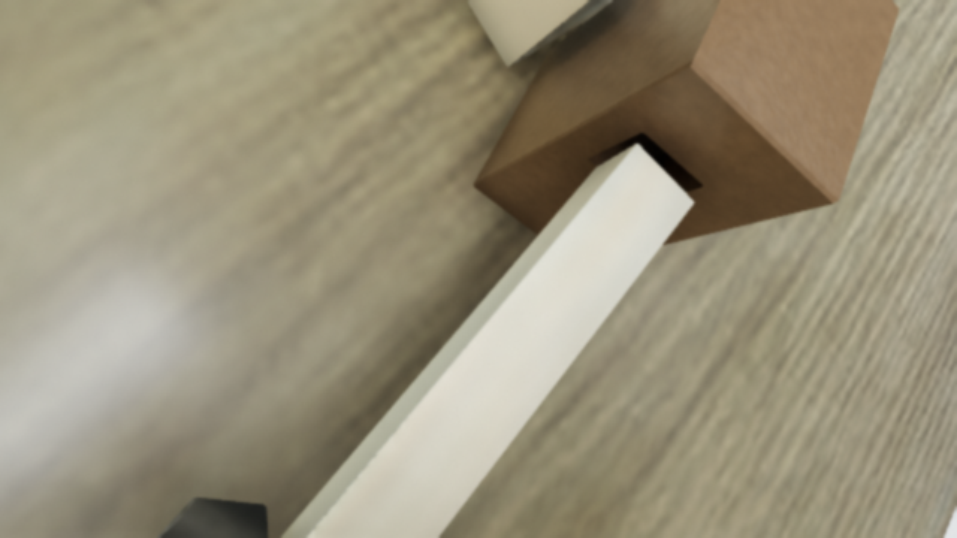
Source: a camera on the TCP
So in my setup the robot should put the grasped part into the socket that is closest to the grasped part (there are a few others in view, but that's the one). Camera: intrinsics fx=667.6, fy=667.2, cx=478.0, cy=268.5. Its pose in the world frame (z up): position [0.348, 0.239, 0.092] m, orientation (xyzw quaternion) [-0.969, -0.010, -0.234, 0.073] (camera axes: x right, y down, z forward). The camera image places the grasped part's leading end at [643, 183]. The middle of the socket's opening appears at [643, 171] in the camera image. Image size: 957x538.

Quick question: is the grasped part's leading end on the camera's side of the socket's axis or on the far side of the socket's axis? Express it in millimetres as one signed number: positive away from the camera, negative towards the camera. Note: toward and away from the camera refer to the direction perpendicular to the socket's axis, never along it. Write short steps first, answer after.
Leading end at [643, 183], socket at [643, 171]
Gap along the axis ≈ 3.3 mm
Pushed straight in, it lands at [652, 164]
Its miss has a component of 10.6 px towards the camera
Scale that way ≈ 4.49 px/mm
Offset = 10.6 / 4.49 = 2.4 mm
Final answer: -2.4

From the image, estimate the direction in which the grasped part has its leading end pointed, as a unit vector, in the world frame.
[0.66, 0.74, 0.11]

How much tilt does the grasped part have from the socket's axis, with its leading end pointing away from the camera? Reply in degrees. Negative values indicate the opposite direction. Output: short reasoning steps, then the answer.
If it were straight, the grasped part would be seen about 57° from end-on
It's seen about 57° from end-on
Its back end leans 57 - 57 = 0°
Final answer: 0

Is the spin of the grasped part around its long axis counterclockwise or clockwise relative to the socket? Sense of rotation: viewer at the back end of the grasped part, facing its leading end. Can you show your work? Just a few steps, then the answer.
Across its leading end, its midline runs from [615, 155] to [671, 211]
Matched to the socket, that would run from [618, 153] to [668, 212]
So it's rolled about 7° counterclockwise
Final answer: counterclockwise

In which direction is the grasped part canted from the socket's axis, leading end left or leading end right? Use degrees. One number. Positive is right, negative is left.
12

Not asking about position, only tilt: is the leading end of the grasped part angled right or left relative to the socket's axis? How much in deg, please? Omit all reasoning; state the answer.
right, 12°

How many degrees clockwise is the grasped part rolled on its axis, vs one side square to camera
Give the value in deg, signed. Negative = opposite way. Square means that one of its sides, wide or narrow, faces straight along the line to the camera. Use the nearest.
15

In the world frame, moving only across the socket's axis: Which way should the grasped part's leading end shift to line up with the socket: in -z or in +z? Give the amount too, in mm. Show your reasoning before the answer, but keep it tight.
Move right ≈ -0.6 mm, along [0.75, -0.44, 0.50]
Move away from the camera ≈ 2.4 mm, along [0.43, -0.25, -0.87]
z: -0.6 × 0.5 + 2.4 × -0.87 = -2.4 mm
Final answer: -z, 2.4 mm

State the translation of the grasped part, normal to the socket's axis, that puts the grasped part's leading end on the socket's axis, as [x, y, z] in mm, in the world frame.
[0.6, -0.3, -2.3]

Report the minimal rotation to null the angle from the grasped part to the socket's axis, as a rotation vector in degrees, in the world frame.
[-5, 3, 11]

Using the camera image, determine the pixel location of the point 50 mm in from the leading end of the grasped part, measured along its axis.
[379, 510]

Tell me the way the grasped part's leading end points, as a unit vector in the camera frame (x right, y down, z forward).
[0.62, -0.72, 0.31]
